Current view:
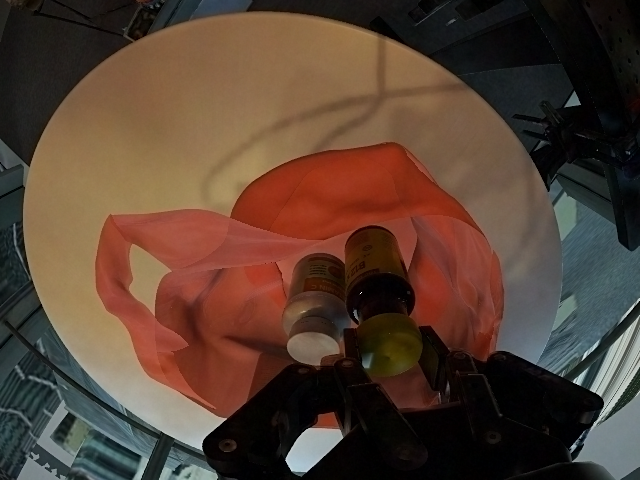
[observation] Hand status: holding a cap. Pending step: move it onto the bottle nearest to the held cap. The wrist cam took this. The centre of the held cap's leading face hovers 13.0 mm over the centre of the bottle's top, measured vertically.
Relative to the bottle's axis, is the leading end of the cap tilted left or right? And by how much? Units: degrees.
3 degrees left
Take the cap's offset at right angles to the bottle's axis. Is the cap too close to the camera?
Yes.
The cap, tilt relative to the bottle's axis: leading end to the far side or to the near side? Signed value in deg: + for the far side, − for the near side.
1
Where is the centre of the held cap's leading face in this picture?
(385, 338)
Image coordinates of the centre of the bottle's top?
(385, 330)
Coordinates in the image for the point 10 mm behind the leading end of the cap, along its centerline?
(388, 350)
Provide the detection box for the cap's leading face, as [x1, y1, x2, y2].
[351, 312, 418, 360]
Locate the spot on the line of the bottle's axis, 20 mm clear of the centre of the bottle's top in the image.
(388, 354)
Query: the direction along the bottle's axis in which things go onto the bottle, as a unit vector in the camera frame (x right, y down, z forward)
[0.06, -0.47, 0.88]
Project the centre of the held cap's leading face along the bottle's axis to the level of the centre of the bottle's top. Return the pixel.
(383, 323)
